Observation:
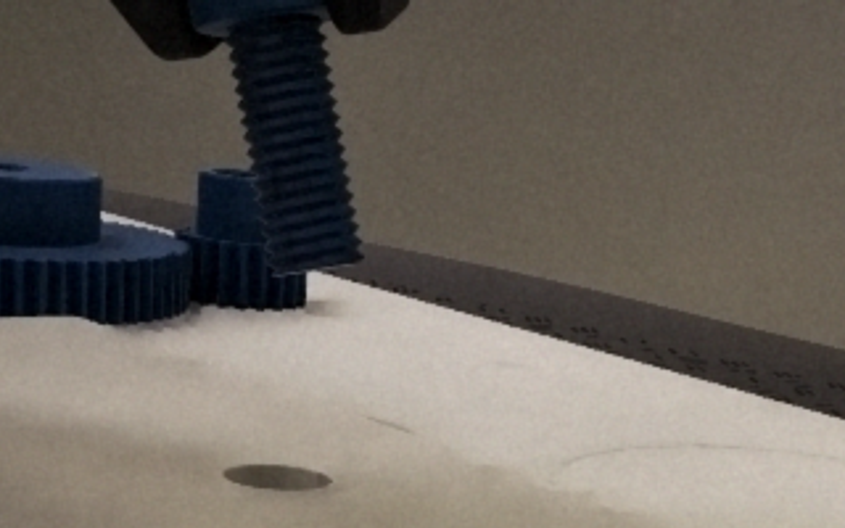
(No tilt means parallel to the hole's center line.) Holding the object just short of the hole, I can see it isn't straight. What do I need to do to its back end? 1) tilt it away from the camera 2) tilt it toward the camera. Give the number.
2
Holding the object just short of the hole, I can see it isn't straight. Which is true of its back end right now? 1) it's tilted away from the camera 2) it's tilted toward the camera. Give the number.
1
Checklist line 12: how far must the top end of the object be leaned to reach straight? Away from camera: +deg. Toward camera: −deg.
-9°
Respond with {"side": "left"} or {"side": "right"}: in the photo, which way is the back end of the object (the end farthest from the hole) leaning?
{"side": "left"}
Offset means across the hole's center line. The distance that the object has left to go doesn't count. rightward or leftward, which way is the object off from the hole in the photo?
rightward
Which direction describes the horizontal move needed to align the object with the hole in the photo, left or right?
Left
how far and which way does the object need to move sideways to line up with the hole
2.4 mm left
